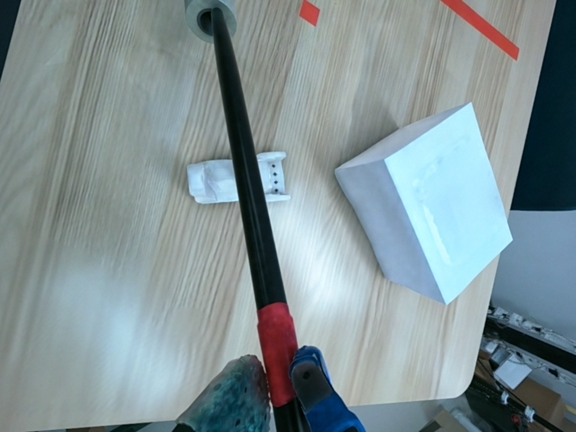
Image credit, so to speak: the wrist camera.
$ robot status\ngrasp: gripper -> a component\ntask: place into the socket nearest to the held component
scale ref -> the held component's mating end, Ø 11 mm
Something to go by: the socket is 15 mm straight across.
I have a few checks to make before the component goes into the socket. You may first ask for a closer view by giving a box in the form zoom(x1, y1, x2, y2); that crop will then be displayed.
zoom(170, 0, 270, 100)
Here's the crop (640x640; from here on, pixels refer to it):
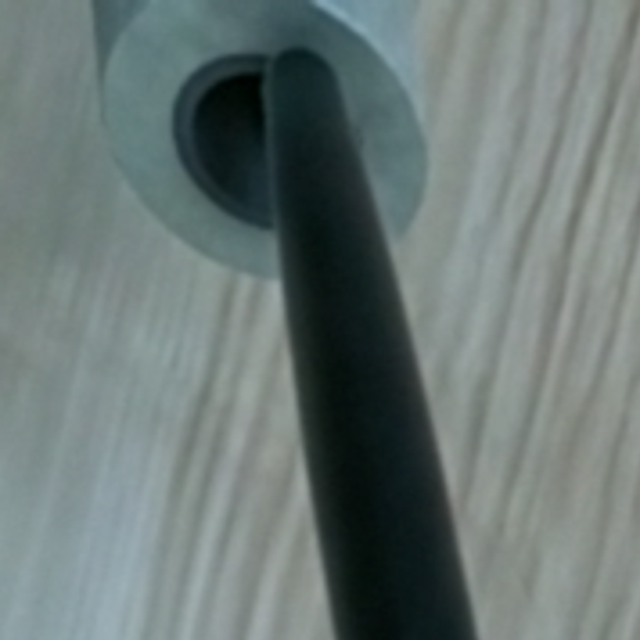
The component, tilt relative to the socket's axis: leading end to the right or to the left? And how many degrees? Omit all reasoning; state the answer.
left, 3 deg
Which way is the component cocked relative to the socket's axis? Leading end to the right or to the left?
left
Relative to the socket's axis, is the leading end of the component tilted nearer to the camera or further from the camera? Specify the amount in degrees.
further, 13 deg
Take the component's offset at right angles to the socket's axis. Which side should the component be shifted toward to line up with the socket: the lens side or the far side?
the far side
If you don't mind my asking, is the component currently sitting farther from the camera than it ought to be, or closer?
closer
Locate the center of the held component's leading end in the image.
(301, 78)
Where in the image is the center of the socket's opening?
(270, 148)
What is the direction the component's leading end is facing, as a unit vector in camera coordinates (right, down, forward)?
[-0.22, -0.92, 0.31]
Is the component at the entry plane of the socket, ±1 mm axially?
yes
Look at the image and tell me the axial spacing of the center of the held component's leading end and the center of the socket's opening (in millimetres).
1 mm
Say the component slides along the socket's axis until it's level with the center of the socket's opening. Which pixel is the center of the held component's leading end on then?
(301, 73)
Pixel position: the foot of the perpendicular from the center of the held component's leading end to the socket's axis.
(270, 153)
